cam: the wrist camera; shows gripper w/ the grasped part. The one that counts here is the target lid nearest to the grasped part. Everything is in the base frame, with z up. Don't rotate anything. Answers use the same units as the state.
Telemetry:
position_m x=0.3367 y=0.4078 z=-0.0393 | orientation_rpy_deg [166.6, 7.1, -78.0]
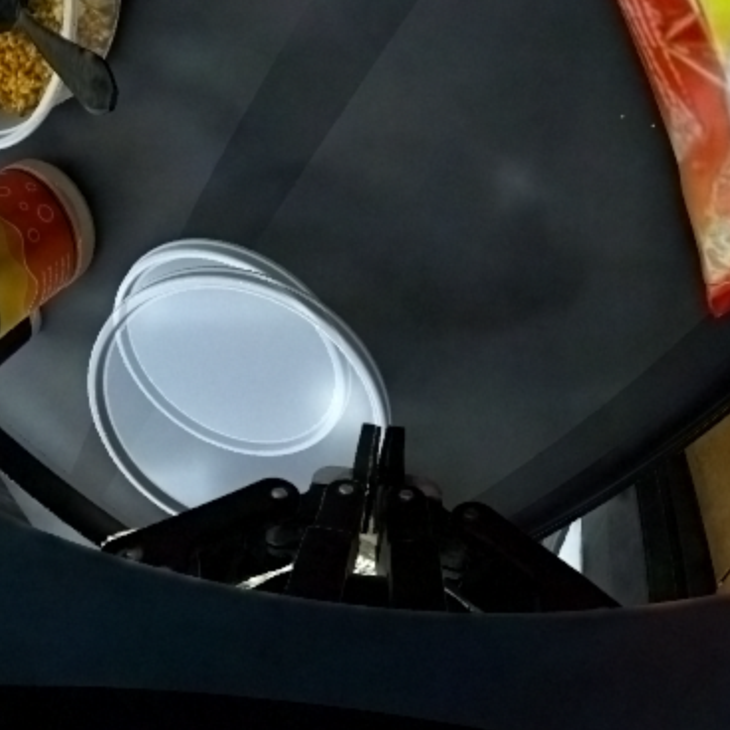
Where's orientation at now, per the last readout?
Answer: [166.6, 7.1, -78.0]
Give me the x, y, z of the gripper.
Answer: x=0.3367 y=0.4078 z=-0.0393
